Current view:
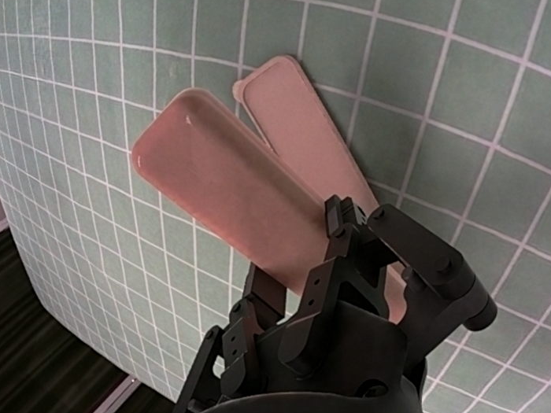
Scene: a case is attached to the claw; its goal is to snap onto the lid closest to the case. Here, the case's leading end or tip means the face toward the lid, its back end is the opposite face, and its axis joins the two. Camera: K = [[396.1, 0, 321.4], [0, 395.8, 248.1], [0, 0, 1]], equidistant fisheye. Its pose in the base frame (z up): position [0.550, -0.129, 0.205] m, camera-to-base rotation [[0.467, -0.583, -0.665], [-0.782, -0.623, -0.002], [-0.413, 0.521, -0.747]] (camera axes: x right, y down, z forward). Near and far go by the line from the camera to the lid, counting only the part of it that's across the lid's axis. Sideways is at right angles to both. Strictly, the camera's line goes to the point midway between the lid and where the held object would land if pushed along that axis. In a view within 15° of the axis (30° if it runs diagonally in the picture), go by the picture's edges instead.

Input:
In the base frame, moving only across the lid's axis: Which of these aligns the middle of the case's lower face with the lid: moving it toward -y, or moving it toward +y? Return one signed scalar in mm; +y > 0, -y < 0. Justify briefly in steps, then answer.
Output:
Move to the right ≈ 2.8 mm, along [-0.07, -1.00, 0.00]
Move further from the camera ≈ 3.3 mm, along [-1.00, 0.07, 0.00]
y: 2.8 × -1.0 + 3.3 × 0.07 = -2.6 mm
=> -2.6

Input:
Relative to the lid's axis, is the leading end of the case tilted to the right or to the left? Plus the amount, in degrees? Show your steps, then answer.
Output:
Leading end at (303, 235)
20 mm back along its center line: (306, 260)
If it were straight, that would be at (285, 255)
The difference has a component of 19.0 px to the right
At about 2.04 px/mm, that's 19.0 / 2.04 = 9.3 mm
Its back end leans asin(9.3 / 20) = 28° that way, so its leading end points to the left
=> 28° left

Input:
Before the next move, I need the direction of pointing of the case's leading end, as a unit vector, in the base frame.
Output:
[-0.20, 0.48, -0.85]

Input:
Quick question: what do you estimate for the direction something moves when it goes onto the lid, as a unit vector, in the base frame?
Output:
[0.00, 0.00, -1.00]

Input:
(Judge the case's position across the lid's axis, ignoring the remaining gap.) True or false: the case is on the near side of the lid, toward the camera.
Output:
True

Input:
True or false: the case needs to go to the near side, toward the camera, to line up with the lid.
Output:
False

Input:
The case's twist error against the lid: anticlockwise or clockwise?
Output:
The twist error is anticlockwise.
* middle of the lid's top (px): (336, 205)
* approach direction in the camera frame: [0.41, -0.52, 0.75]
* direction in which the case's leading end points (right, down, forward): [-0.12, -0.63, 0.77]
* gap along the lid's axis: 44.8 mm
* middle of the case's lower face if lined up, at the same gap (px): (304, 242)
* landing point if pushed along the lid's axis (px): (336, 199)
